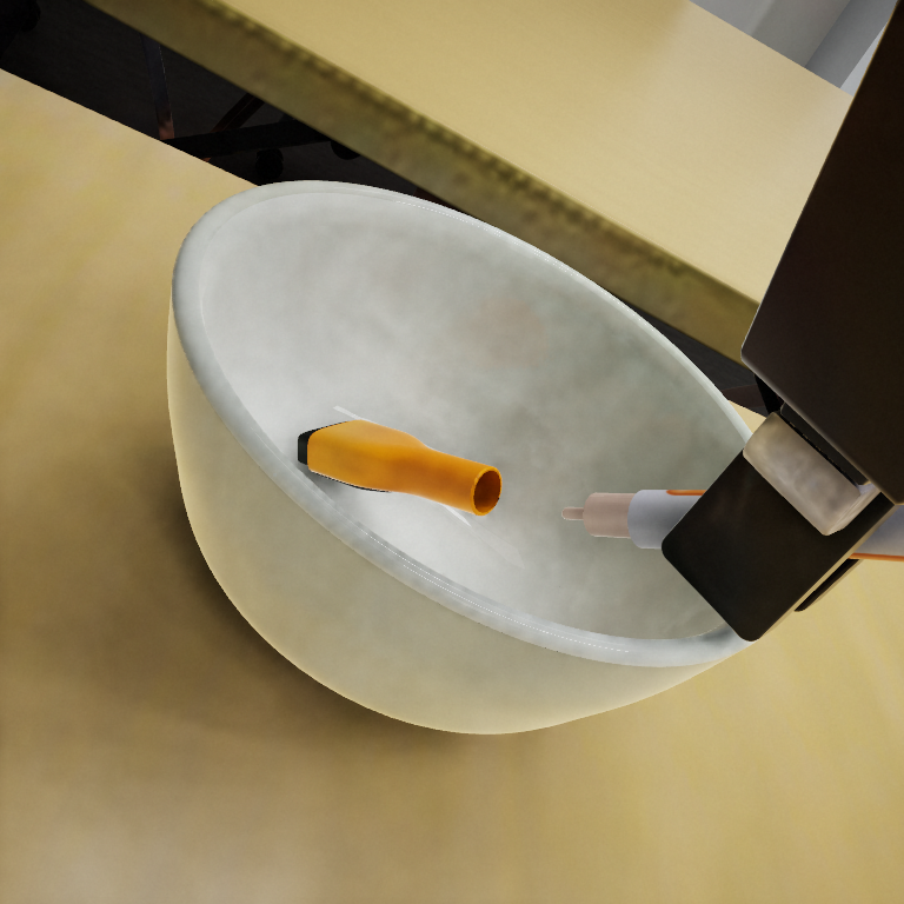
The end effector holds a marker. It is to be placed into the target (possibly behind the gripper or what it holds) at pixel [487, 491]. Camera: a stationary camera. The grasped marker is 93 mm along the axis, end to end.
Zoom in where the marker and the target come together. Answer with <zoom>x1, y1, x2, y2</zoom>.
<zoom>380, 350, 750, 720</zoom>
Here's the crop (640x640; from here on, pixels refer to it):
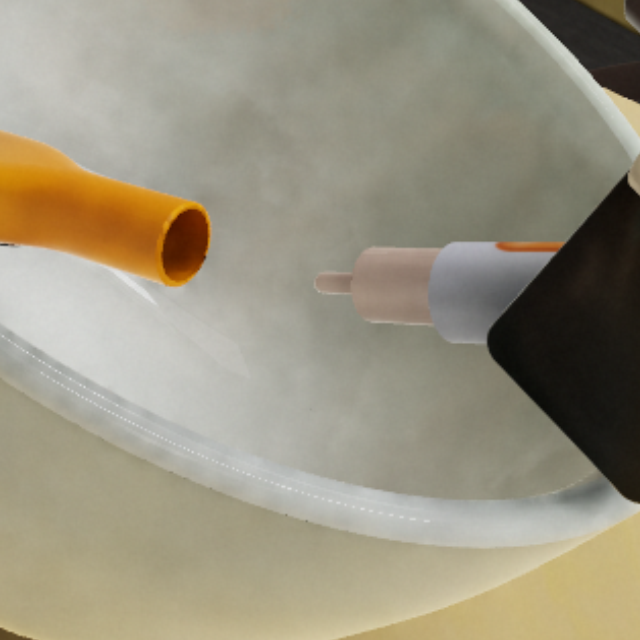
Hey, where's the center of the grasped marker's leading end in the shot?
[316, 282]
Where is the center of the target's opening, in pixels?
[185, 245]
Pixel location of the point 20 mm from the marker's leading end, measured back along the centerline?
[475, 287]
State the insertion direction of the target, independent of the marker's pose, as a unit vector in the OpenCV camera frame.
[-0.76, -0.22, 0.61]
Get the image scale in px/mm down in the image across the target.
8.6
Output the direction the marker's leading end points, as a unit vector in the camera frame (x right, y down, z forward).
[-0.74, 0.01, 0.67]
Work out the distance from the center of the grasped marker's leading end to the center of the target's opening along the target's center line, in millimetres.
20.1 mm
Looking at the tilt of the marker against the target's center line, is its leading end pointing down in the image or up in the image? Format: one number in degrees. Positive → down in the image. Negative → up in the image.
12.2
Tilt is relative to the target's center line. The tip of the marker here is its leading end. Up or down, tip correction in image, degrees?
Up 12.2°
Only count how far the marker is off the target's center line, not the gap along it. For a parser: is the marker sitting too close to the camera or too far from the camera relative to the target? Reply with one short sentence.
It is too close to the camera.
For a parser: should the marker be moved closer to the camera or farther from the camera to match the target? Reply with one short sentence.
It should be moved farther from the camera.
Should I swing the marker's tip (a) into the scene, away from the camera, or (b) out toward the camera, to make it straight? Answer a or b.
b
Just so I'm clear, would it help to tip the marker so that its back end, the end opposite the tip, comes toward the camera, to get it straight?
No
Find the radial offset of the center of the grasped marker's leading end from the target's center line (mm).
2.9 mm
